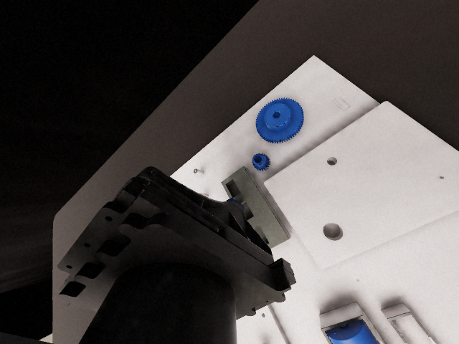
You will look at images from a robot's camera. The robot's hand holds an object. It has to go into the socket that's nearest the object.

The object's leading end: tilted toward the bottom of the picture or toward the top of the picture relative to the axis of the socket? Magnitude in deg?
Hard to tell from this view: somewhere between 40° up and 0°. I'd look again from closer, or from another side.

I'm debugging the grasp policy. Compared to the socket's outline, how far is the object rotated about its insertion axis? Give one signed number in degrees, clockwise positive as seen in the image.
-14°

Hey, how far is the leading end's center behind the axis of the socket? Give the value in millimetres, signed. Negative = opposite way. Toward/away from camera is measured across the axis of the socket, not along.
+6.6

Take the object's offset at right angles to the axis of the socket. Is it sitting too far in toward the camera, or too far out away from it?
Too far out away from it

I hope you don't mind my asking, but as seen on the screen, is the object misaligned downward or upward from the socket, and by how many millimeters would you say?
Upward, 7.4 mm

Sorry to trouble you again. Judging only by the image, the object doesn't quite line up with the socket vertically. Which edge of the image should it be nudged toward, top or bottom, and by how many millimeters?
Bottom, 7.4 mm

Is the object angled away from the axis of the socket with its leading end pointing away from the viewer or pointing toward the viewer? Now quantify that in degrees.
Hard to tell from this view: probably between 31° toward and 9° away. I'd look again from closer, or from another side.
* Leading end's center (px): [238, 205]
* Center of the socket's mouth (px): [245, 210]
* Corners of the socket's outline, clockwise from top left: [236, 205], [245, 200], [253, 216], [245, 221]
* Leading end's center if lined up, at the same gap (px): [243, 211]
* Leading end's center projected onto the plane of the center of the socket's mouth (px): [239, 205]
